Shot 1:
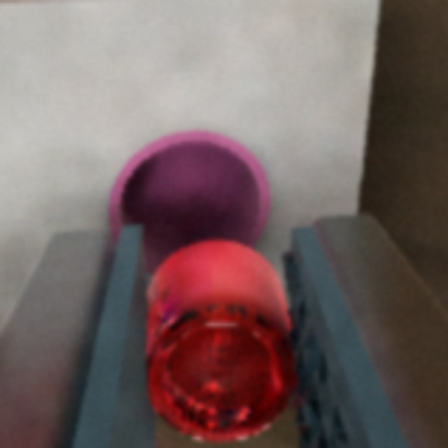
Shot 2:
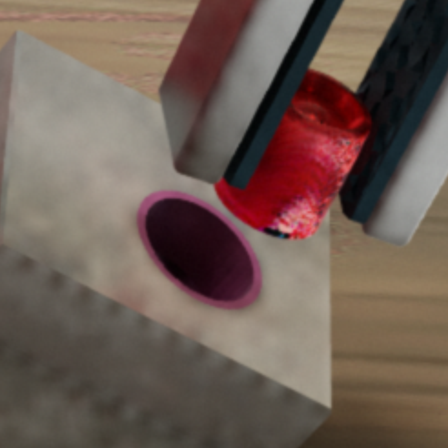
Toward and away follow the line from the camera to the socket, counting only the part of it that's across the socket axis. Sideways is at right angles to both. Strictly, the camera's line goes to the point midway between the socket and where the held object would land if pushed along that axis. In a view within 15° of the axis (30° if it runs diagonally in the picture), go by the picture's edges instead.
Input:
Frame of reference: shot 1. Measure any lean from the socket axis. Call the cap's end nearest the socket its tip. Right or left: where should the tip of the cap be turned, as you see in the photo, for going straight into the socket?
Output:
left
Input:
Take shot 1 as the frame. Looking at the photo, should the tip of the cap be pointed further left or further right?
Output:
It should be pointed further left.
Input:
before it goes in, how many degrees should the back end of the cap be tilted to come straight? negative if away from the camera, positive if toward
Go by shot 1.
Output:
-10°
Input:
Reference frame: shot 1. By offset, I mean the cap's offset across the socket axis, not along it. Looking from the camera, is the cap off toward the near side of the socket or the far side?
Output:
Far side
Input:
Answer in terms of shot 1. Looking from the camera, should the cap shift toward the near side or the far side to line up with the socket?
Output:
Near side
